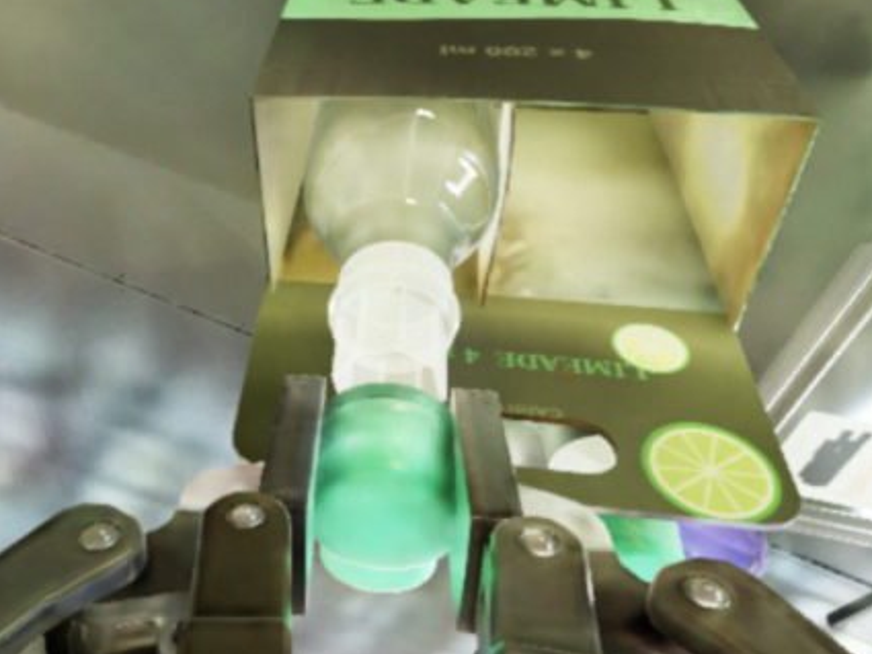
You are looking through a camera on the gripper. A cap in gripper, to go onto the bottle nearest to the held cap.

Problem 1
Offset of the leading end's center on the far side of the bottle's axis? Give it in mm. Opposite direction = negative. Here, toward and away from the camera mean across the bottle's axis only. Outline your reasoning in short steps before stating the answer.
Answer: Leading end at (386, 432), bottle at (389, 387)
Gap along the axis ≈ 5.9 mm
Pushed straight on, it lands at (387, 408)
Its miss has a component of 20.7 px further from the camera
Scale that way ≈ 3.8 px/mm
Offset = 20.7 / 3.8 = 5.4 mm
Answer: 5.4

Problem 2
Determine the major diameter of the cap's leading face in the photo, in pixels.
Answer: 142

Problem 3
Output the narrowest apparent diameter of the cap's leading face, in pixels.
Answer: 96

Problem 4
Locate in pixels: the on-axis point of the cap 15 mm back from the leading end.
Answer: (383, 498)

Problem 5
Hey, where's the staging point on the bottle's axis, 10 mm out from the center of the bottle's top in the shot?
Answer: (387, 428)

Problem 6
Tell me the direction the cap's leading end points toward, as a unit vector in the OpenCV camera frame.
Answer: [0.15, -0.62, 0.77]

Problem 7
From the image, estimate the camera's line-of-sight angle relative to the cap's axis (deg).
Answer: 47

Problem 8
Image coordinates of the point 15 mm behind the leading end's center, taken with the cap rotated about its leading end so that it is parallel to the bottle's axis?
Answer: (382, 499)

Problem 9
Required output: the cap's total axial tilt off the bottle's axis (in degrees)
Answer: 1
